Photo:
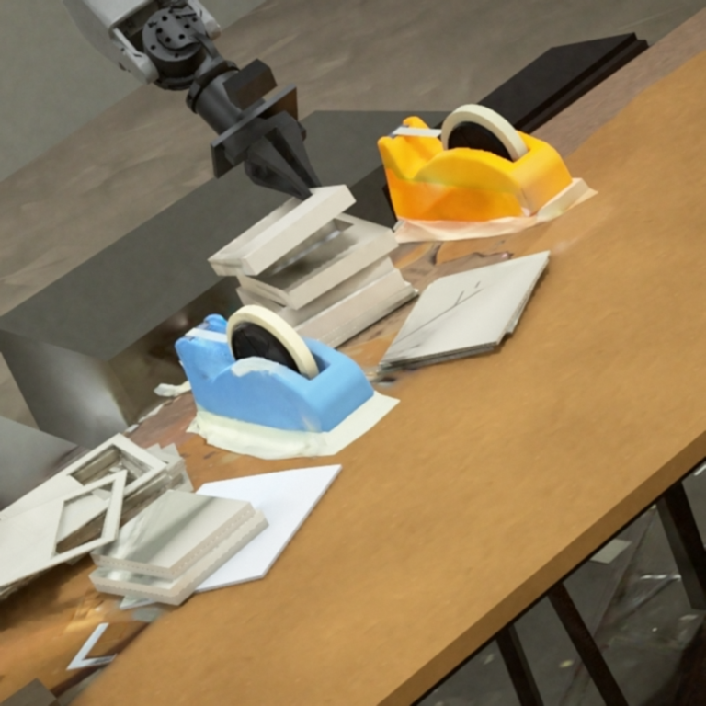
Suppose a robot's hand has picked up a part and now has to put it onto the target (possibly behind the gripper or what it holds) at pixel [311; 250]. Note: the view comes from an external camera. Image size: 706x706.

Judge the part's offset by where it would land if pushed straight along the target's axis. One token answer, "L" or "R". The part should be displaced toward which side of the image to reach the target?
R
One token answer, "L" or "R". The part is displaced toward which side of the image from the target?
L
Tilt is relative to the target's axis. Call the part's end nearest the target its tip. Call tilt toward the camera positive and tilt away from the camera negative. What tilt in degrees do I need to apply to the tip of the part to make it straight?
-10°
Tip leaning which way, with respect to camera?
Toward the camera.
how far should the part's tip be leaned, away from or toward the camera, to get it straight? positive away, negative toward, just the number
+10°
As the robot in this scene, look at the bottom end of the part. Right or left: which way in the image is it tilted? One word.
right
